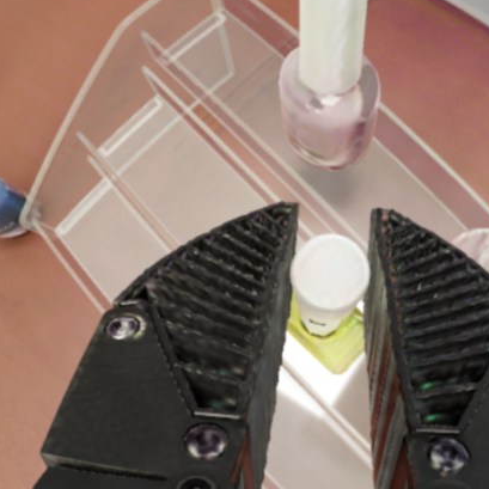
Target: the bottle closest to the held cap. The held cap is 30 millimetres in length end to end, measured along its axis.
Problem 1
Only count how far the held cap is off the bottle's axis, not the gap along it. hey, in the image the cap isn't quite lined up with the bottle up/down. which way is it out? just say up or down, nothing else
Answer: up

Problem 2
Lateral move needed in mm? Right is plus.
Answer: -1 mm

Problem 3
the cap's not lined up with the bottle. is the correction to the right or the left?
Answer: to the left
